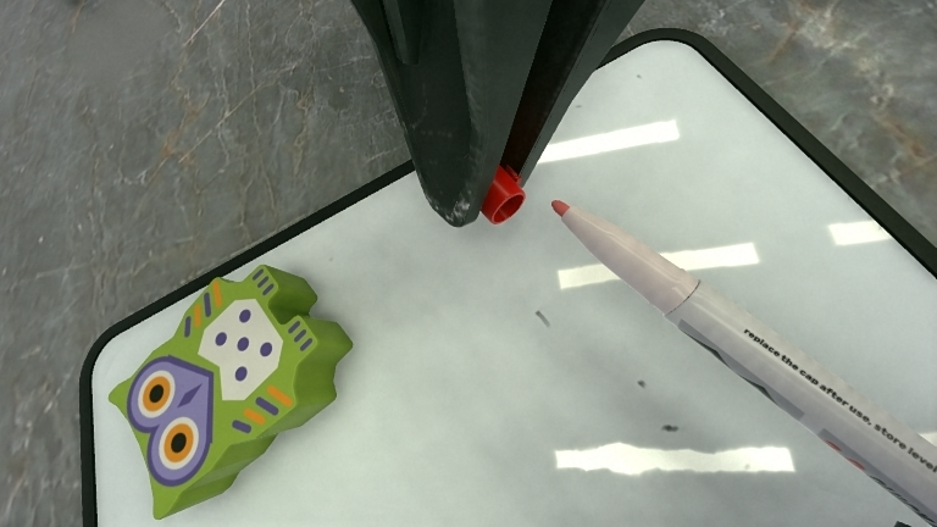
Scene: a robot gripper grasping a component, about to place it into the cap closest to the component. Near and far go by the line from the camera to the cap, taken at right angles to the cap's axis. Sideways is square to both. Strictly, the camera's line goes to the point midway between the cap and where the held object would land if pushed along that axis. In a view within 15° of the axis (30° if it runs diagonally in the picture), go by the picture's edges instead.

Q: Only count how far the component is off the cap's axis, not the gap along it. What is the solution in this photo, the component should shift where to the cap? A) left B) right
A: A

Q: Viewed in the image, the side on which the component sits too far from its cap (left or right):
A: Right

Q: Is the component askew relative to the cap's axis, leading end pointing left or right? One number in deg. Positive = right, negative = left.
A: -8.6

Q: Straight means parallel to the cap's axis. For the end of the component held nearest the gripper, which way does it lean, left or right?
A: right

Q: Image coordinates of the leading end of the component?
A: (552, 201)

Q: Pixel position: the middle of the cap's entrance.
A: (508, 208)

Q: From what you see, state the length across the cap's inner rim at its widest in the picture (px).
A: 38 px

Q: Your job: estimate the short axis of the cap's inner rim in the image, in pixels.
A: 14 px

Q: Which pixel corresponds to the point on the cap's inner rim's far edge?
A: (513, 213)

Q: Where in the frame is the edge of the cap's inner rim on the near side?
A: (502, 204)

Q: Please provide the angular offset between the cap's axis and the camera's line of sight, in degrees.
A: 68.2°

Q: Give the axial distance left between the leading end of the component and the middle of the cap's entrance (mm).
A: 5 mm

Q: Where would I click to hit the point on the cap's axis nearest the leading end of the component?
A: (523, 225)

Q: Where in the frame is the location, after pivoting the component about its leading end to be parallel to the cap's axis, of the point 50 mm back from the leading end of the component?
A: (737, 391)

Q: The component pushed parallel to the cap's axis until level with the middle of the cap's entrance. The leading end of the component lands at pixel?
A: (537, 186)
